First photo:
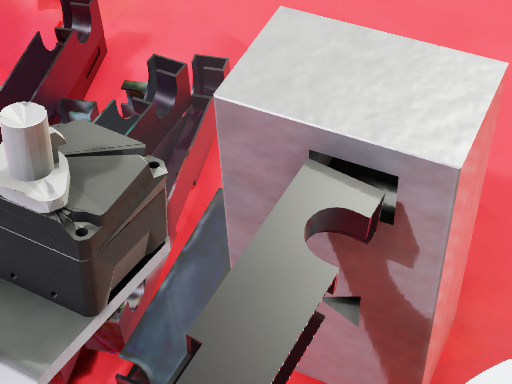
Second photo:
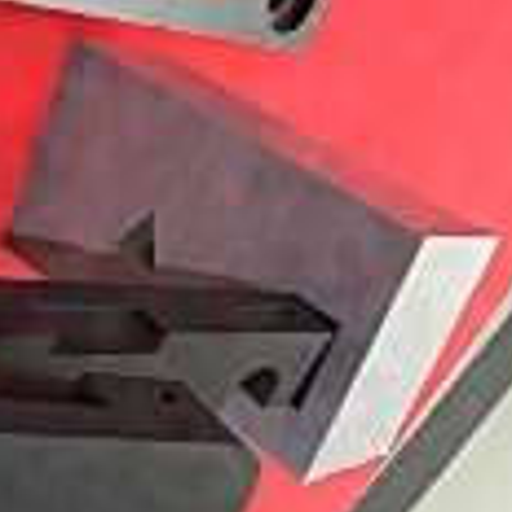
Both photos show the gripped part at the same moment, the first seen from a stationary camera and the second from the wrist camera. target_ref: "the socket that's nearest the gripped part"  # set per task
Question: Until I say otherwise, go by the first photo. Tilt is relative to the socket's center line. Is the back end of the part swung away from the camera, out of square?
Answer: Yes
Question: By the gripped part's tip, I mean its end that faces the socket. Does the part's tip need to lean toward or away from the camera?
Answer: It needs to lean away from the camera.
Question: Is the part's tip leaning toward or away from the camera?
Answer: It's leaning toward the camera.
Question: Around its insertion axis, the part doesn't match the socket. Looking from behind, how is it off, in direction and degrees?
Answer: Clockwise by 6°
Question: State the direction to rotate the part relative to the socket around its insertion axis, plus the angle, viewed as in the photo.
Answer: counterclockwise, 6°
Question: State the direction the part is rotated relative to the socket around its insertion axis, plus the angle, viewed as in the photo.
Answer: clockwise, 6°
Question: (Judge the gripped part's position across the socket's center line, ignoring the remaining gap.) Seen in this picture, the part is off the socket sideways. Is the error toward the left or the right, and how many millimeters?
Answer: Toward the left, 1.6 mm
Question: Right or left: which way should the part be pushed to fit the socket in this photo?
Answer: It should be pushed to the right.
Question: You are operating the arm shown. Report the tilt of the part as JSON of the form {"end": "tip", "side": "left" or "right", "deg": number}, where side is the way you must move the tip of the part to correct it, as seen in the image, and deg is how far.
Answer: {"end": "tip", "side": "left", "deg": 3}
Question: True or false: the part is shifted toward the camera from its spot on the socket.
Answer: True
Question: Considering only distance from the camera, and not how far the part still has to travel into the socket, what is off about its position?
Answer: It is too close to the camera
